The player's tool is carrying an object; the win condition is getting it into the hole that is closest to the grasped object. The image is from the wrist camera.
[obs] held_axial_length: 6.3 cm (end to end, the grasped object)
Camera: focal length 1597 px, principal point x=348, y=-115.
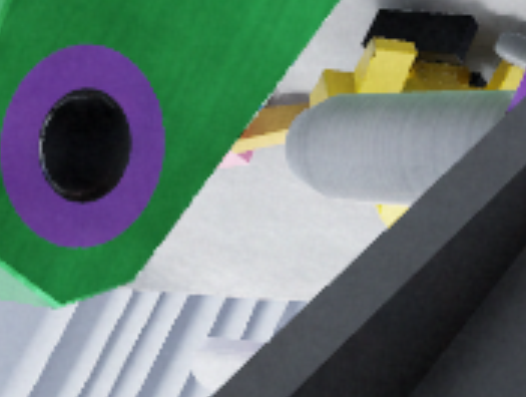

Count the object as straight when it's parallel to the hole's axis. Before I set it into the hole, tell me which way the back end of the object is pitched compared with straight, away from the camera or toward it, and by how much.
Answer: Toward the camera by 8°

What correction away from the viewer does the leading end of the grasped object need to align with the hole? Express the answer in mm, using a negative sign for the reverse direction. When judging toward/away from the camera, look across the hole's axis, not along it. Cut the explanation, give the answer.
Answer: -1

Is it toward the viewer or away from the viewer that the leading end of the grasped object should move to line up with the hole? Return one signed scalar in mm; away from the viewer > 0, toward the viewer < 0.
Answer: -1
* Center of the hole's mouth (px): x=85, y=145
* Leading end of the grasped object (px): x=314, y=147
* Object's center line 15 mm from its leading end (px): x=439, y=149
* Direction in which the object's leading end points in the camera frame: [-0.60, 0.12, 0.79]
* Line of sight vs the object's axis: 35°
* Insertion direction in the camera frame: [-0.71, 0.10, 0.70]
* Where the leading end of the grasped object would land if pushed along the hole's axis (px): x=90, y=142
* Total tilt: 8°
